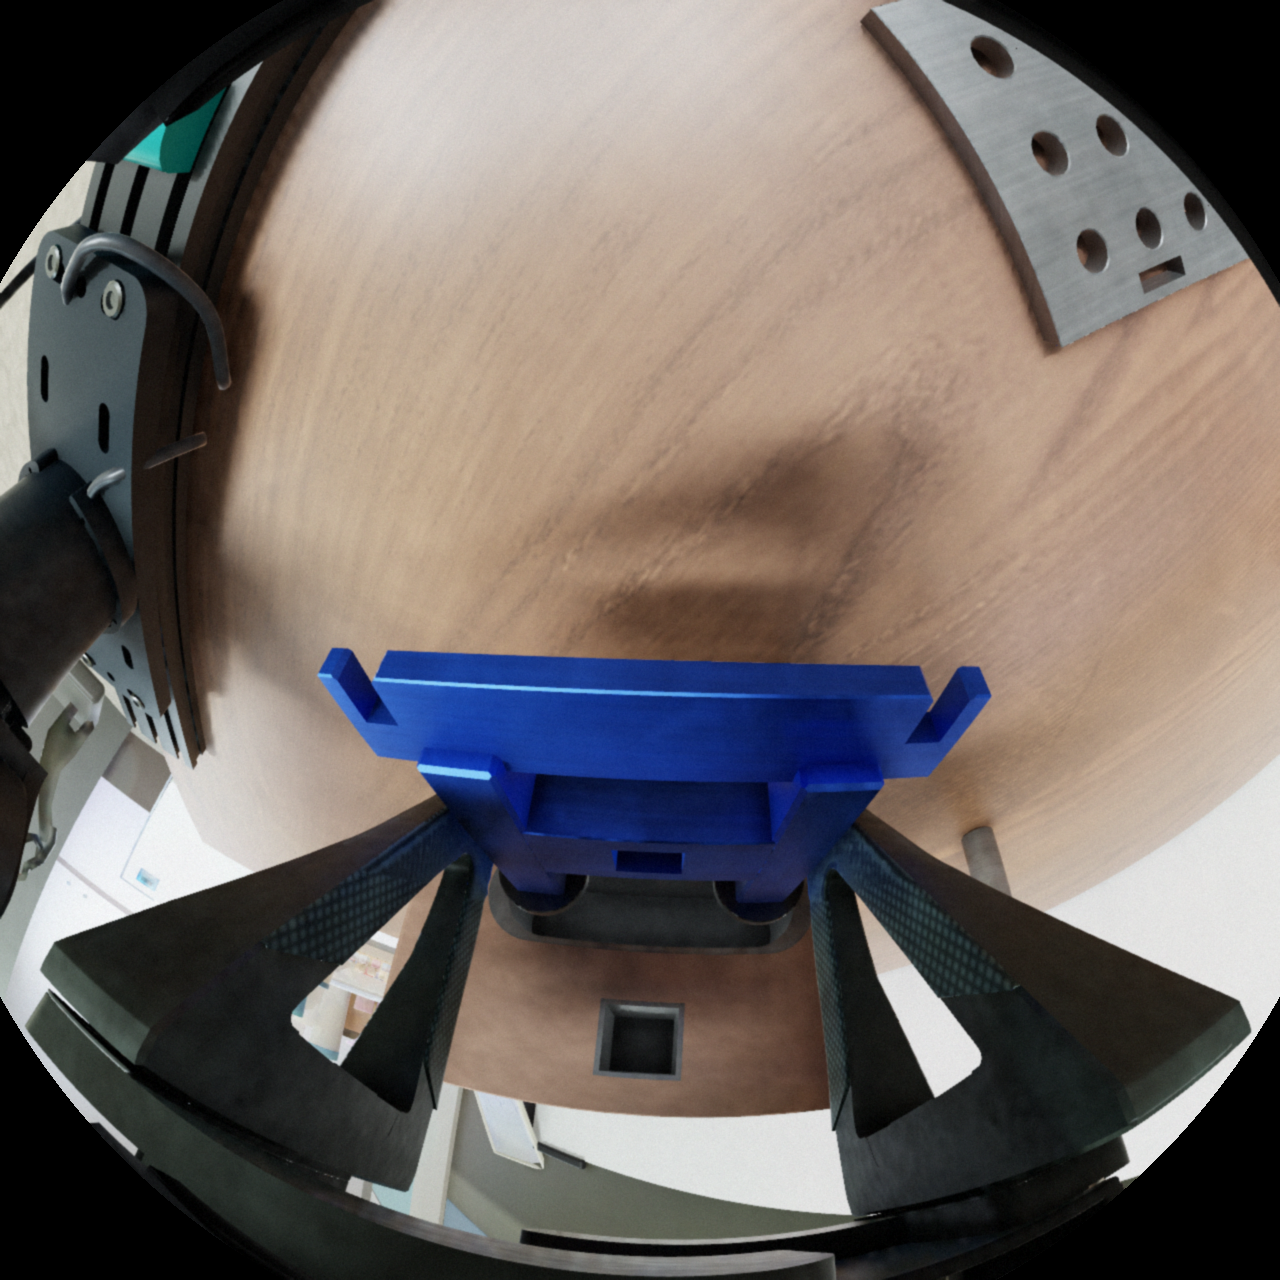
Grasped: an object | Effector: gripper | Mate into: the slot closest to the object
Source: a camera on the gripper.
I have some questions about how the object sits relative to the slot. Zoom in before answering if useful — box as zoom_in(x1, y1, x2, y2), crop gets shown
zoom_in(430, 550, 920, 1040)
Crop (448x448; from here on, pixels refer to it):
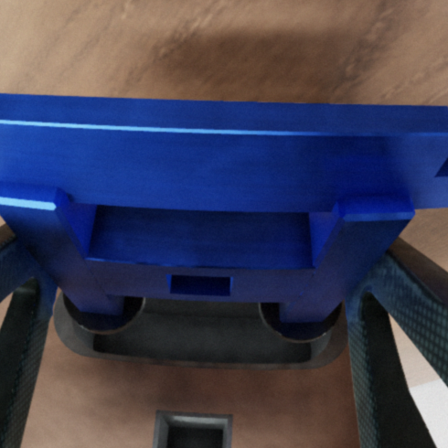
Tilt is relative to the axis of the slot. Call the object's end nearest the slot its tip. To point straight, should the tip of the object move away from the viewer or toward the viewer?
toward
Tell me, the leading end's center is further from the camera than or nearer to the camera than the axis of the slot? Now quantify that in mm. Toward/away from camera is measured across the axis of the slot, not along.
further, 0.6 mm
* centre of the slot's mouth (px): (201, 321)
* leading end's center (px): (201, 303)
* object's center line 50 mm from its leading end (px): (200, 224)
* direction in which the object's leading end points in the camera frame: [0.02, 0.68, 0.73]
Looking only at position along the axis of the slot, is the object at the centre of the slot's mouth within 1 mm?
no
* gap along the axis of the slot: 13.7 mm
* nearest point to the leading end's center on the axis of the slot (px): (200, 305)
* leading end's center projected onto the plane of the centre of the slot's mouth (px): (202, 319)
